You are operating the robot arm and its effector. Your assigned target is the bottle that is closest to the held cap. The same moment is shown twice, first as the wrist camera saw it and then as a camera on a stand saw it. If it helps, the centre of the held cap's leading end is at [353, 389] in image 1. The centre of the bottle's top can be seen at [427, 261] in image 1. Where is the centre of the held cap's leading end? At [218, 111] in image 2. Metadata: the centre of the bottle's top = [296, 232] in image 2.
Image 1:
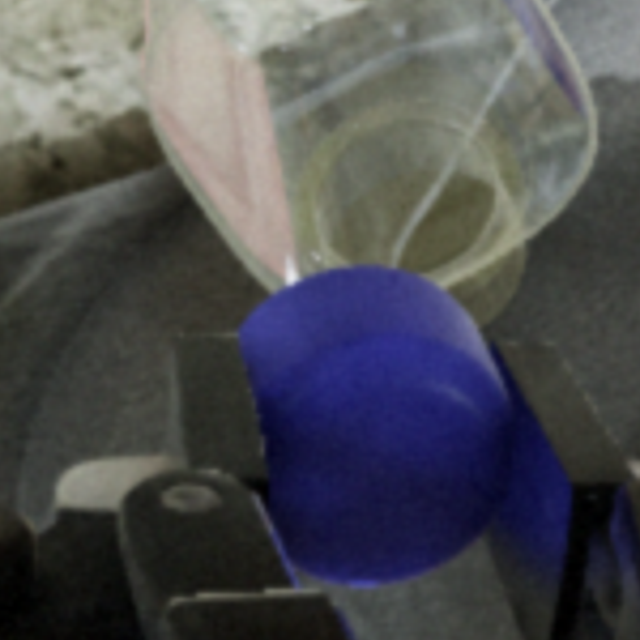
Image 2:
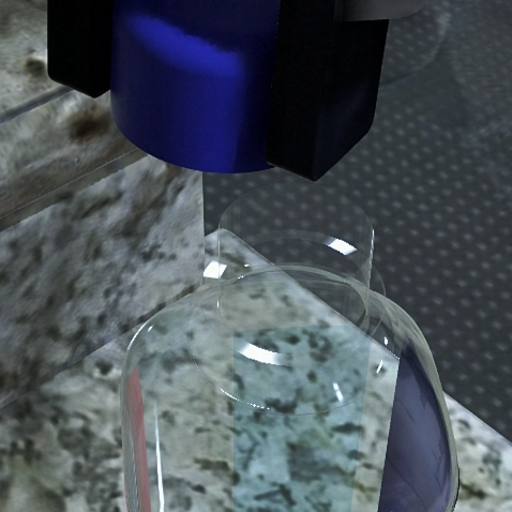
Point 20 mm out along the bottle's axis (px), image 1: [454, 344]
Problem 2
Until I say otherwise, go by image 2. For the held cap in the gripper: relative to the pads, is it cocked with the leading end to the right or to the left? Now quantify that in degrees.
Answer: Left, 2 deg
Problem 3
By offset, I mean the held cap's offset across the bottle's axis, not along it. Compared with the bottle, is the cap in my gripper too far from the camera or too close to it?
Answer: It's too far from the camera.
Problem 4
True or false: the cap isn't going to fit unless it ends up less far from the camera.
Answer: True
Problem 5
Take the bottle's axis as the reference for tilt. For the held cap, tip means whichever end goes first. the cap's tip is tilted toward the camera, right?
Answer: yes
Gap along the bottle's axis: 22.7 mm
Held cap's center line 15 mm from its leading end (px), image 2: [224, 23]
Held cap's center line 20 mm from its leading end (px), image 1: [383, 483]
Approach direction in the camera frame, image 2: [-0.11, 0.70, 0.71]
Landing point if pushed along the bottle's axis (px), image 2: [220, 224]
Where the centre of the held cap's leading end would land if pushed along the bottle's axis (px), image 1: [333, 291]
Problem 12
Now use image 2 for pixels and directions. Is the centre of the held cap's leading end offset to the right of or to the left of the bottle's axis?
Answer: Left
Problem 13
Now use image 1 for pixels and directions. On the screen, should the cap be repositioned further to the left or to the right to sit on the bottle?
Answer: It should be repositioned further to the right.
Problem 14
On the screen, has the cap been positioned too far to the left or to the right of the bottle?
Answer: It has been positioned too far to the left.
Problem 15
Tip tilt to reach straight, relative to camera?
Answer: 3° toward the camera.
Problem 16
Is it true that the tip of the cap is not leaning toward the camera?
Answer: Yes
